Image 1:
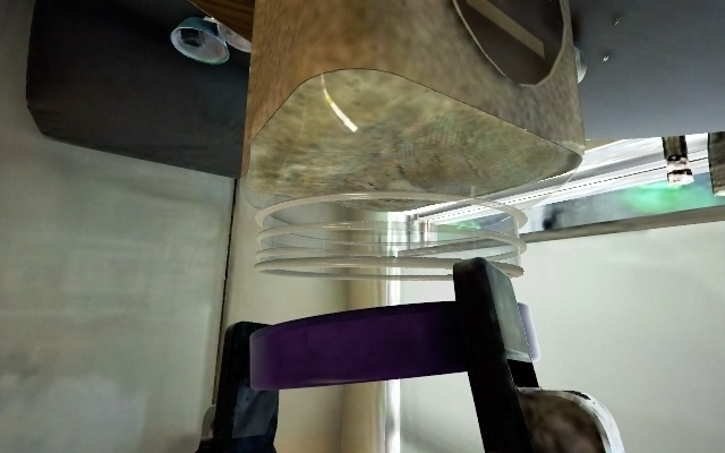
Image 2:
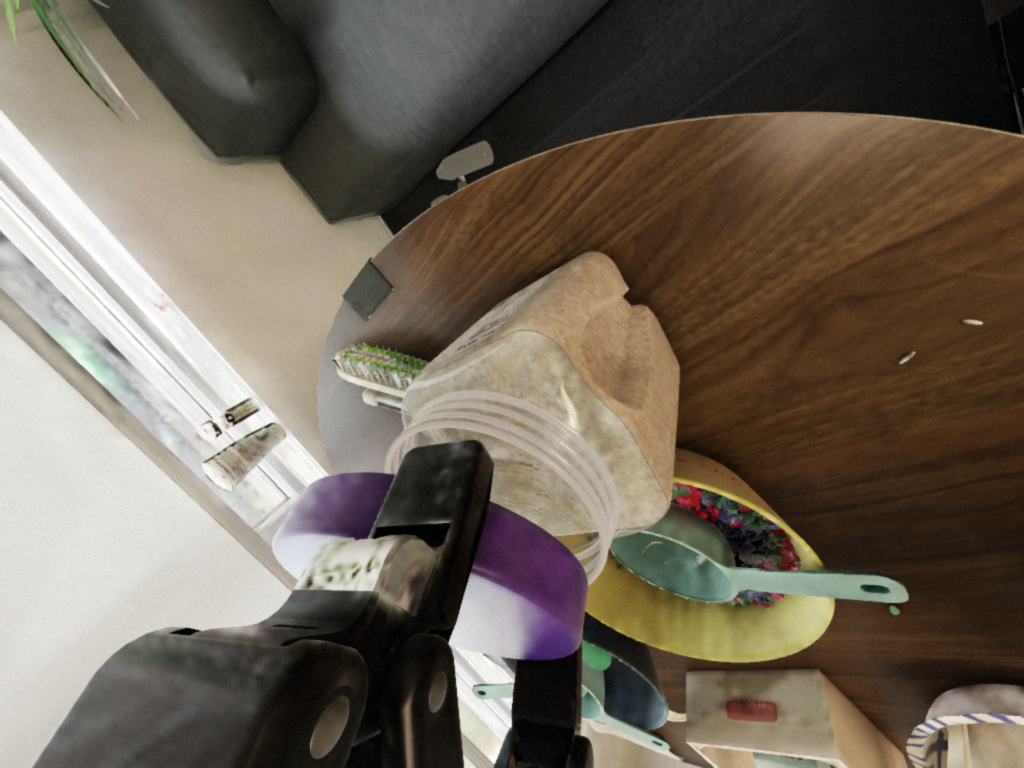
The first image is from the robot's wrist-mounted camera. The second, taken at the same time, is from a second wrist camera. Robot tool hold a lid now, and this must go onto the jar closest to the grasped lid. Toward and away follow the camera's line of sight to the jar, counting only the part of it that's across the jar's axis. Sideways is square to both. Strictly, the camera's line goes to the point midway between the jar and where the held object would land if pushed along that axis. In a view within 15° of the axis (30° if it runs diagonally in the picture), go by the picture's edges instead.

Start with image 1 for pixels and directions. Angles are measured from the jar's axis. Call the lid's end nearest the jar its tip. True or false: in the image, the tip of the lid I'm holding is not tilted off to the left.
False

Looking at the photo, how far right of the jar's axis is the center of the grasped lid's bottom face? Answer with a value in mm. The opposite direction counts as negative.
+1.3

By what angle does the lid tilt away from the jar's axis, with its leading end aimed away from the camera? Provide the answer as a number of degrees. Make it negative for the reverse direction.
+11

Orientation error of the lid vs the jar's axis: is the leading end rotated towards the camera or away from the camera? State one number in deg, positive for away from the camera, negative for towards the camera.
+11

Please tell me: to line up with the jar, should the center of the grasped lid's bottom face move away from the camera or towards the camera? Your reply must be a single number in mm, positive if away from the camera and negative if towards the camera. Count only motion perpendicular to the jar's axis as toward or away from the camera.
-7.5

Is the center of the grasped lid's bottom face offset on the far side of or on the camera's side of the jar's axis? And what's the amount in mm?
far side, 7.5 mm

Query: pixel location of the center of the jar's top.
(385, 276)

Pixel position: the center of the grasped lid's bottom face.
(389, 326)

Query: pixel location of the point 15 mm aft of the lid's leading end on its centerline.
(394, 371)

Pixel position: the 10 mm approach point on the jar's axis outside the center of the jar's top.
(385, 305)

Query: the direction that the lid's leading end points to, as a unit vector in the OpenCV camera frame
[-0.09, -0.92, 0.38]

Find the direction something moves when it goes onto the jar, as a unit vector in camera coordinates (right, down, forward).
[0.01, -0.98, 0.19]

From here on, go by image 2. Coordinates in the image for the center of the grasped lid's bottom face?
(440, 554)

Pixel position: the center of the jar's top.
(484, 521)

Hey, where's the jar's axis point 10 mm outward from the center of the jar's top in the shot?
(471, 545)

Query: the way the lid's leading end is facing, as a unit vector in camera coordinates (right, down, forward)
[0.23, -0.68, 0.70]

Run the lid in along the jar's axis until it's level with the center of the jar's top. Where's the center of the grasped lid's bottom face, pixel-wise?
(465, 513)

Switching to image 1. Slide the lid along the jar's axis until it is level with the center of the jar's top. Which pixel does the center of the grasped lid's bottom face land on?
(389, 277)

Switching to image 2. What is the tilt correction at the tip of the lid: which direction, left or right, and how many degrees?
Right, 12°

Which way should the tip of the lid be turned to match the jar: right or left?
Right

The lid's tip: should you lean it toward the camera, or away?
away

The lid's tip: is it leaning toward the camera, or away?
toward
